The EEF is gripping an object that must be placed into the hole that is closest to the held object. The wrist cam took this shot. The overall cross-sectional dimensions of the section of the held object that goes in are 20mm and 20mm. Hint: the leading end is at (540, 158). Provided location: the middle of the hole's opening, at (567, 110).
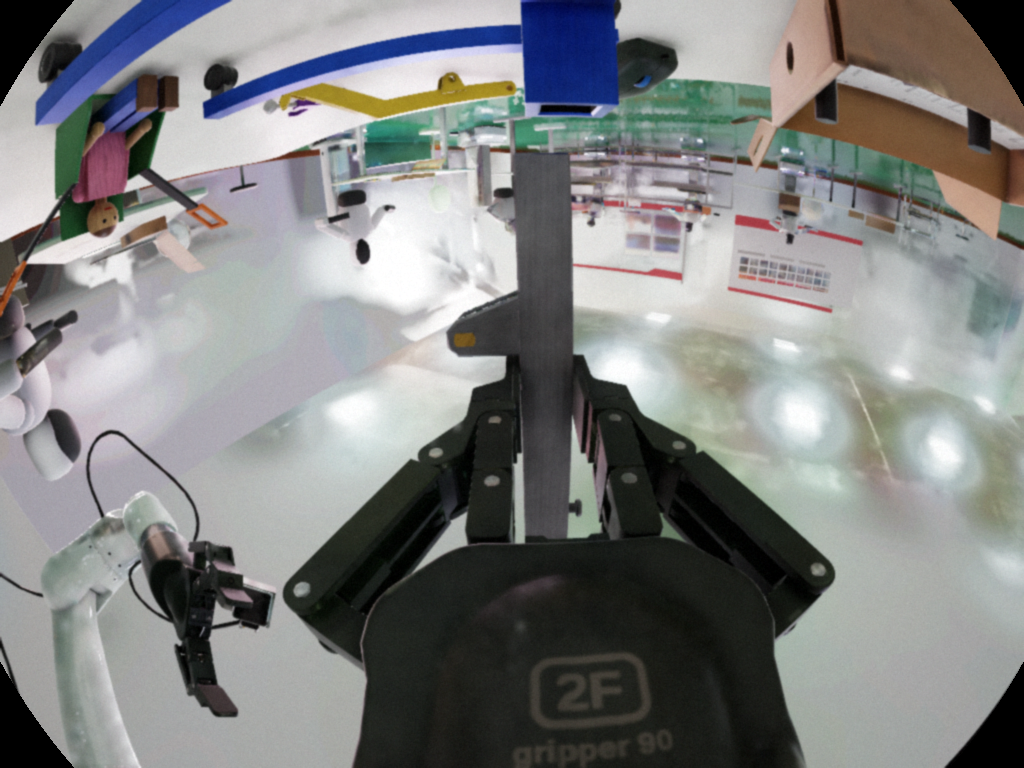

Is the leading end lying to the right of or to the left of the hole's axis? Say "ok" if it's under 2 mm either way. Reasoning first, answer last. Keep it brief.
Leading end at (540, 158), hole at (567, 110)
Gap along the axis ≈ 19.4 mm
Pushed straight in, it lands at (538, 109)
Its miss has a component of 29.5 px to the left
Scale that way ≈ 2.7 px/mm
Offset = 29.5 / 2.7 = 10.9 mm
Answer: Left
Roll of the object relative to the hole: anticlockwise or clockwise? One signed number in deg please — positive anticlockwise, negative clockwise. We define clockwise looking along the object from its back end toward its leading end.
-1
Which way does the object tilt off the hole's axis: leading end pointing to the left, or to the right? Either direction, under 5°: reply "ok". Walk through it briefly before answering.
Leading end at (540, 158)
50 mm back along its center line: (544, 287)
If it were straight, that would be at (542, 284)
The difference has a component of 2.0 px to the right
At about 2.57 px/mm, that's 2.0 / 2.57 = 0.8 mm
Its back end leans asin(0.8 / 50) = 1° that way, so its leading end points to the left
Answer: ok
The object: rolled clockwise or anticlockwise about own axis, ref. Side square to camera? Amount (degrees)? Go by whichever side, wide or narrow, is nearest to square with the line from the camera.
Clockwise, 3°
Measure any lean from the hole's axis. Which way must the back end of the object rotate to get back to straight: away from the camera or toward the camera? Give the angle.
Away from the camera, 9°
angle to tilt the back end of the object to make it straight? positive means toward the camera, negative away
-9°
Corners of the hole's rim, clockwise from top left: (540, 105), (601, 106), (591, 115), (538, 114)
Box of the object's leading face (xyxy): [512, 152, 570, 163]
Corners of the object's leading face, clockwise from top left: (512, 153), (570, 152), (564, 163), (513, 163)
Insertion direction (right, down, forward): [-0.04, -0.88, -0.48]
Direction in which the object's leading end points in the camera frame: [-0.04, -0.94, -0.34]
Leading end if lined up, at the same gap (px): (569, 158)
